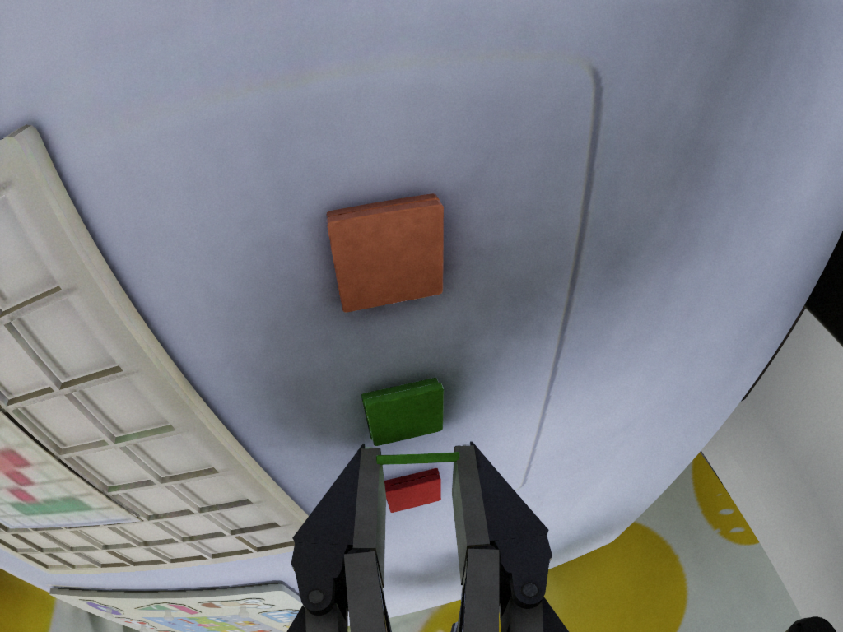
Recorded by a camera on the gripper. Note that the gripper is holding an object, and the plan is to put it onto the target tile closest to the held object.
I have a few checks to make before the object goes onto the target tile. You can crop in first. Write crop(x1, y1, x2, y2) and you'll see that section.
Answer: crop(320, 350, 510, 540)
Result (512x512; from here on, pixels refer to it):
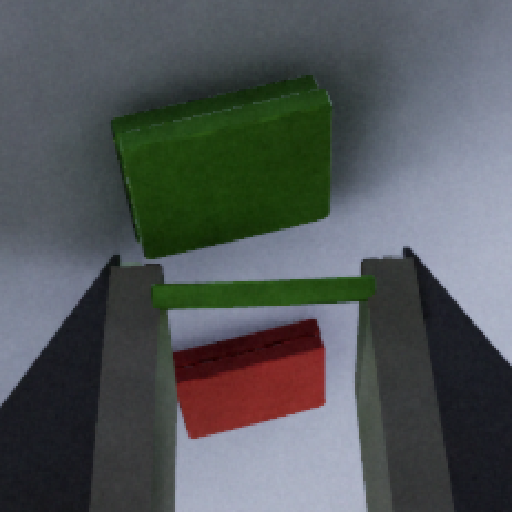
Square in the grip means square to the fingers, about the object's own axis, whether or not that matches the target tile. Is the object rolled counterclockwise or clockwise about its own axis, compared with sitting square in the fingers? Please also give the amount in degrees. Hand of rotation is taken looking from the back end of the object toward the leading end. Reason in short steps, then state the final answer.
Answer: Across its leading end, its midline runs from (157,284) to (363,277)
Square in the fingers, that would run from (157,284) to (363,276)
So it's rolled about 1° clockwise
Answer: clockwise, 1°
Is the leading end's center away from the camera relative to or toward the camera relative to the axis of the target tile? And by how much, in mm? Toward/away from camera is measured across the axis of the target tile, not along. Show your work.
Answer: Leading end at (260,281), target tile at (234,188)
Gap along the axis ≈ 10.8 mm
Pushed straight on, it lands at (239,212)
Its miss has a component of 23.8 px away from the camera
Scale that way ≈ 4.2 px/mm
Offset = 23.8 / 4.2 = 5.7 mm
Answer: away, 5.7 mm
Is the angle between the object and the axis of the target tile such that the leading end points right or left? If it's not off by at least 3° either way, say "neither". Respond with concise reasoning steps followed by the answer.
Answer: Leading end at (260,281)
10 mm back along its center line: (263,361)
If it were straight, that would be at (282,350)
The difference has a component of 20.8 px left
At about 8.23 px/mm, that's 20.8 / 8.23 = 2.5 mm
Its back end leans asin(2.5 / 10) = 14° that way, so its leading end points right
Answer: right
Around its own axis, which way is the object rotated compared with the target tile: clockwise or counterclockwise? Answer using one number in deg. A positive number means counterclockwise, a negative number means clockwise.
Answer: 1
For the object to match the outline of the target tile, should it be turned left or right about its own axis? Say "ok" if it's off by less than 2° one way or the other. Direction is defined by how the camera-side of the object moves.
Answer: ok
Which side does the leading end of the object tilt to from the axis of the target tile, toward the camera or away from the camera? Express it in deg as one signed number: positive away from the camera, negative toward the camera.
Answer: -28
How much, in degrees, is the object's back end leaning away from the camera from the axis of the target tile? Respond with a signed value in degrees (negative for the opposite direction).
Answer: 28
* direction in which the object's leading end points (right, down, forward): [-0.04, -0.94, 0.33]
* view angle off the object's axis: 89°
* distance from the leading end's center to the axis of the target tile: 5.7 mm
